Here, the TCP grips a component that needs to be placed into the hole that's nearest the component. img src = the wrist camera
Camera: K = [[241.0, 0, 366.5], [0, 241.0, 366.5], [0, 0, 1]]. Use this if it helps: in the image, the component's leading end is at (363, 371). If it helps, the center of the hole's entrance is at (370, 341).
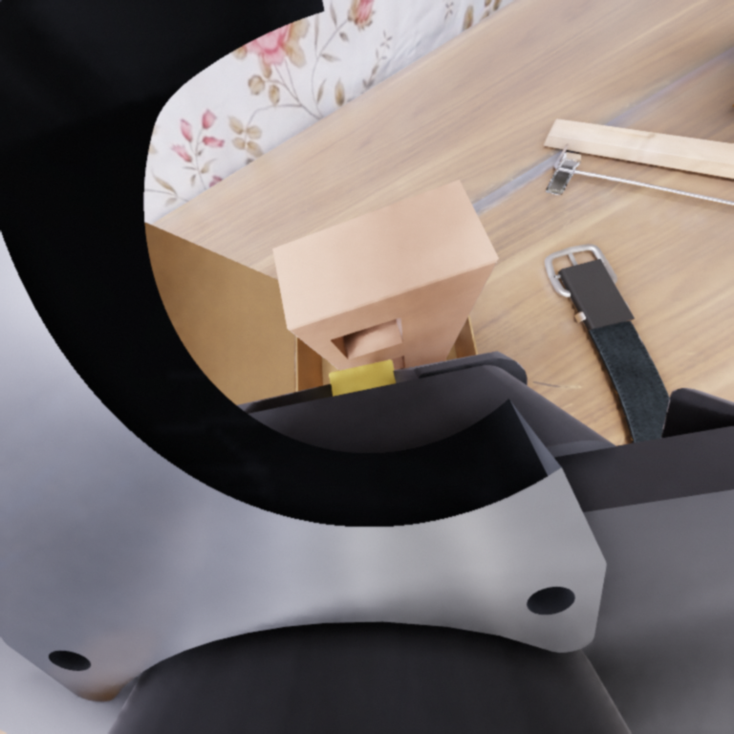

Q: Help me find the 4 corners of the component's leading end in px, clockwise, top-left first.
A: (328, 372), (391, 358), (392, 370), (342, 381)
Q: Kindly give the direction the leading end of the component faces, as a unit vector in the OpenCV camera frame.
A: [-0.19, -0.96, 0.21]
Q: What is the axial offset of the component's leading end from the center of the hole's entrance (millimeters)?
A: 13 mm
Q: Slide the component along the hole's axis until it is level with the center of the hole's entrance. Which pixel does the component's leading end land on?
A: (357, 348)
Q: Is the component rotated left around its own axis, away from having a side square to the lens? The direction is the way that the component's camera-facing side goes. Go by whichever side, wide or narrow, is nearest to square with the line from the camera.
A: Yes
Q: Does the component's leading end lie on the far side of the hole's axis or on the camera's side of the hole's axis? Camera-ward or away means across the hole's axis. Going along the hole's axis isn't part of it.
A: Far side
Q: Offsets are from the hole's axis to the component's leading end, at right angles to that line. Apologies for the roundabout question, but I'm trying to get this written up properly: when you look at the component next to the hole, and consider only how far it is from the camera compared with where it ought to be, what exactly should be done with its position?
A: Move it closer to the camera
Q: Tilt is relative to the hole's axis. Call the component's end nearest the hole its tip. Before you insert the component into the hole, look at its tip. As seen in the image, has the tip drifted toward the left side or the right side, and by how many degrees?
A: The right side, 4.2 degrees
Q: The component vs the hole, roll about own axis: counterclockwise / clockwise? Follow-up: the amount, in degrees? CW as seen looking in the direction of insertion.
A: Clockwise, 2.6 degrees
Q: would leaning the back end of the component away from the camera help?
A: no
